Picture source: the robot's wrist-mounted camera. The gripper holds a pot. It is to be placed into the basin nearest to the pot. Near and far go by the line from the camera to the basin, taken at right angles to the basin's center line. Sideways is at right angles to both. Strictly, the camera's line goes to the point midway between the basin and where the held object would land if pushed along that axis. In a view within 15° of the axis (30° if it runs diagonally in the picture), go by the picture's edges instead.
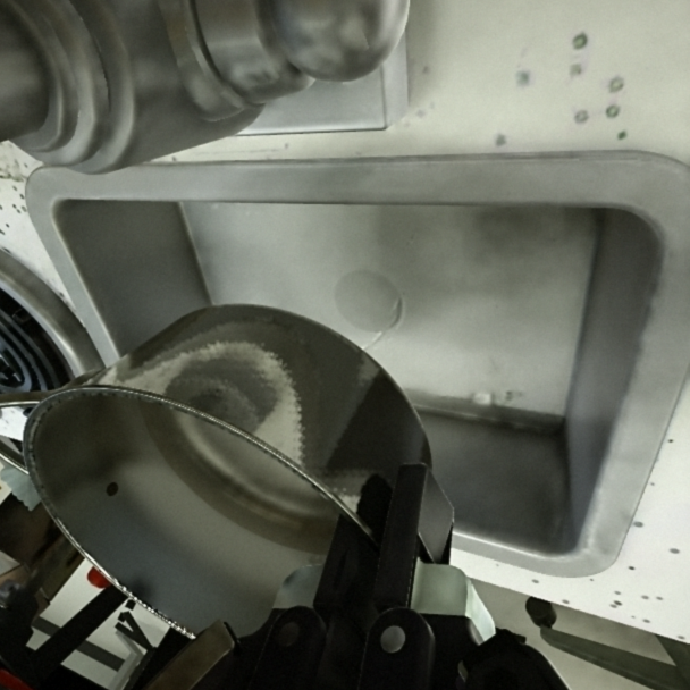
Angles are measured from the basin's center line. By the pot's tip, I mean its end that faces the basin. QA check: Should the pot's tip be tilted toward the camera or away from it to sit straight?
The tip should be tilted 4° toward the camera.

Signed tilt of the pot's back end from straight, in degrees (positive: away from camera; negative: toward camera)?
-4°

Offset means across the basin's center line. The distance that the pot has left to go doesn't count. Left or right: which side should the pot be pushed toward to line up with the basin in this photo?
left

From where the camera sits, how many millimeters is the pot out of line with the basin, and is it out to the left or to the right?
1.2 mm, to the right
